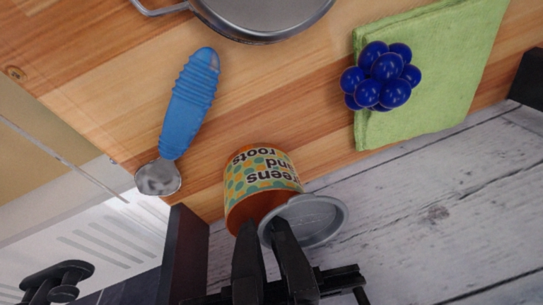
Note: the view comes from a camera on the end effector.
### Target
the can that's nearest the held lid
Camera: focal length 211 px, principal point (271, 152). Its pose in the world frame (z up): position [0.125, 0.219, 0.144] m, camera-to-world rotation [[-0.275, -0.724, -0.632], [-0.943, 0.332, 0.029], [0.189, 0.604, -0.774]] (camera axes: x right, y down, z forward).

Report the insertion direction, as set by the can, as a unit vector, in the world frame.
[0.00, 0.00, -1.00]
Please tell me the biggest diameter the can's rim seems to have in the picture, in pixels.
84
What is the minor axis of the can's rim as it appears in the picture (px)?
49
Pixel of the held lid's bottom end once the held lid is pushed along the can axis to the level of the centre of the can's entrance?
(298, 213)
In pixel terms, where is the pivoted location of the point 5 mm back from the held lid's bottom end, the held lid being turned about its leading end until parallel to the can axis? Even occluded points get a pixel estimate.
(303, 225)
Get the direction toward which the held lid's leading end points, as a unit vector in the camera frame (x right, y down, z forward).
[-0.17, -0.63, 0.76]
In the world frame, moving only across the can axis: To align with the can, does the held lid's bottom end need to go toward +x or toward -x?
+x
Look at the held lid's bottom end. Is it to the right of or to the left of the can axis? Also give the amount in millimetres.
21.6 mm right
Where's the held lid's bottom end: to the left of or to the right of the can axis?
Right
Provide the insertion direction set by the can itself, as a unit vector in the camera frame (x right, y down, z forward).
[-0.19, -0.60, 0.77]
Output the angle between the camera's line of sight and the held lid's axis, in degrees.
60
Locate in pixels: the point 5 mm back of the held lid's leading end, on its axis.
(303, 226)
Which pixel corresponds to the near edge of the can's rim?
(259, 192)
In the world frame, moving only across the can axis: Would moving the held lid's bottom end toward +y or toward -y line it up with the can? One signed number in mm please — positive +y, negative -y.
21.3
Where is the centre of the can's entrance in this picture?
(269, 218)
